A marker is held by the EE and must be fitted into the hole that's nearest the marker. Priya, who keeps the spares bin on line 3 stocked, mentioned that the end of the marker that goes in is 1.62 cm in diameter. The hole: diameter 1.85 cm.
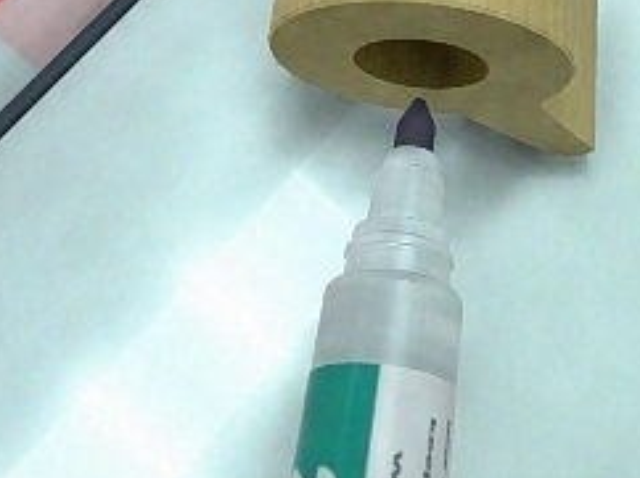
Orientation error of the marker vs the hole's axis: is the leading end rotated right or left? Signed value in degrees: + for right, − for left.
1
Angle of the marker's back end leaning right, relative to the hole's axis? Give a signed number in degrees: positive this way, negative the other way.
-1
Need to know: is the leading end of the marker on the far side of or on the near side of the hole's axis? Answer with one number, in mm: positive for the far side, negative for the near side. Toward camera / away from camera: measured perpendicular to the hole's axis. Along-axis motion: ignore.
0
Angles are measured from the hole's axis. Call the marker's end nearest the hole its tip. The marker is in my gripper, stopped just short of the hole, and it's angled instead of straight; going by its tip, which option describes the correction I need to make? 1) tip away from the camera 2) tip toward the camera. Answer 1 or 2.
2
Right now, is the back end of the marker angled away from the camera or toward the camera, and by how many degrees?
Toward the camera, 12 degrees
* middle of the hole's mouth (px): (420, 65)
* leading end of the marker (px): (419, 99)
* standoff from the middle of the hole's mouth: 5 mm
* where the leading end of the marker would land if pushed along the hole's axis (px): (423, 66)
